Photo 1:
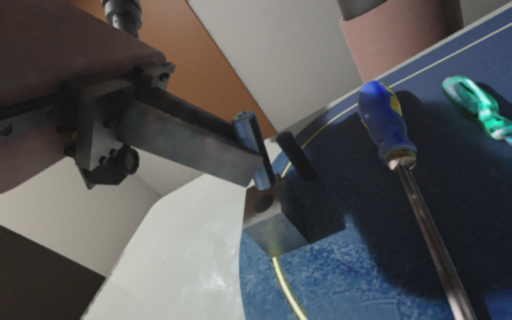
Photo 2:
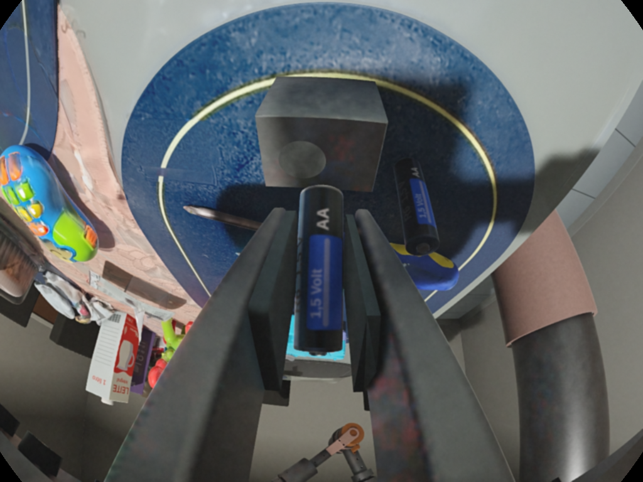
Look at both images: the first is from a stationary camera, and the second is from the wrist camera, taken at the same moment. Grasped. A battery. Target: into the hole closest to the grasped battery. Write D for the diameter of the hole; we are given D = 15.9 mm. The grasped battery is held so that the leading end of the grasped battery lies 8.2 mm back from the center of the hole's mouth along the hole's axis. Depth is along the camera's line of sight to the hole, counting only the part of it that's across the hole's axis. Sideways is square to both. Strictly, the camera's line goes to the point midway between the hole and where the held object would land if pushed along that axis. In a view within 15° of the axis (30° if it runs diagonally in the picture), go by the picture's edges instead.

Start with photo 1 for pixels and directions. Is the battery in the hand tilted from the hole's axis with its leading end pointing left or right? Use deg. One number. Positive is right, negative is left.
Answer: -16.7
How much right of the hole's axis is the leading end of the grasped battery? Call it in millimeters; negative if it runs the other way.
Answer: +10
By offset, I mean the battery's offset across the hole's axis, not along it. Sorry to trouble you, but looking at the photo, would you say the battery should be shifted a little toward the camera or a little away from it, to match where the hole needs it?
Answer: toward
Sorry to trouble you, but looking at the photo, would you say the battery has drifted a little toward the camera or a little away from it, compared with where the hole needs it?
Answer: away
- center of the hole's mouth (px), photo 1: x=263, y=203
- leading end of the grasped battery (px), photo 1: x=266, y=183
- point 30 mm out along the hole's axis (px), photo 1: x=236, y=172
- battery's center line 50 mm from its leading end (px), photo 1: x=241, y=113
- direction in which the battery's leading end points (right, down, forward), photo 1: [0.29, 0.83, 0.47]
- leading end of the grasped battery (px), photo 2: x=321, y=194
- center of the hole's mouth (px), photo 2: x=301, y=160
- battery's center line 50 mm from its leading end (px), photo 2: x=318, y=353
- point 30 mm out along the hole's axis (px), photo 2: x=290, y=232
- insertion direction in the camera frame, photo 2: [0.05, -0.82, 0.58]
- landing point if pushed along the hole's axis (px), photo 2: x=322, y=177
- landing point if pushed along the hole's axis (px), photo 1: x=272, y=191
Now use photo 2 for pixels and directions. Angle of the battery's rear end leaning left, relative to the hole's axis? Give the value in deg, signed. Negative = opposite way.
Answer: -3.6
